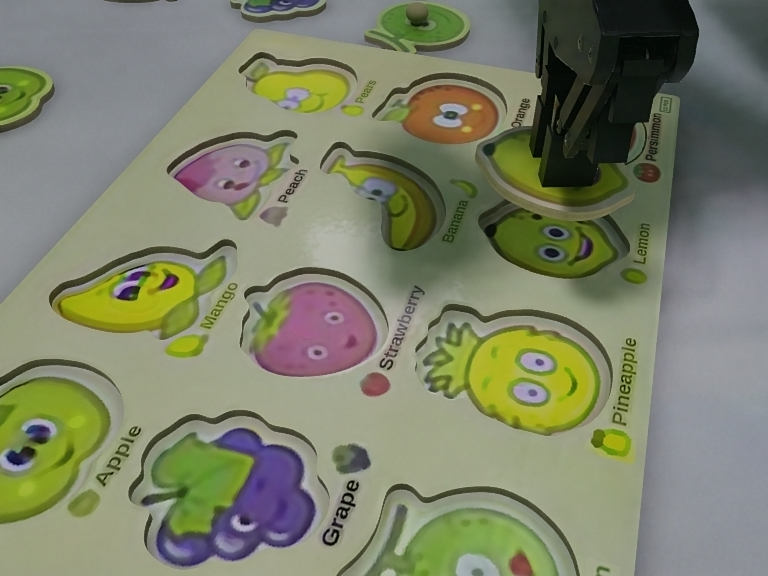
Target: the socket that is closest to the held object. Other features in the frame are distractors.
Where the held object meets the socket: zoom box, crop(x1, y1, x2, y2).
crop(360, 70, 710, 420)
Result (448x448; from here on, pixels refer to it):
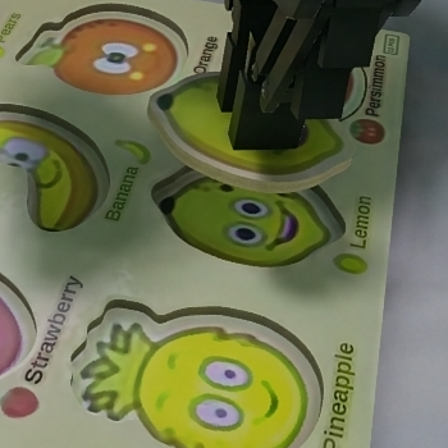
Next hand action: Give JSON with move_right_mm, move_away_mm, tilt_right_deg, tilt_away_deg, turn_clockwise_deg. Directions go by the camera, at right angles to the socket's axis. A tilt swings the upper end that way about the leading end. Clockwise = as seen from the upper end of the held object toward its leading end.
{"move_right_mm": 4.1, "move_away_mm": 4.6, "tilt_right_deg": -5, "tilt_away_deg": -1, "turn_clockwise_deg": 0}
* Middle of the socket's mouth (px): (247, 207)
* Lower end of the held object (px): (248, 133)
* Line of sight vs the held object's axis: 54°
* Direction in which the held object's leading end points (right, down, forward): [-0.08, 0.68, 0.73]
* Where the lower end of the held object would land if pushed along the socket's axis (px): (232, 214)
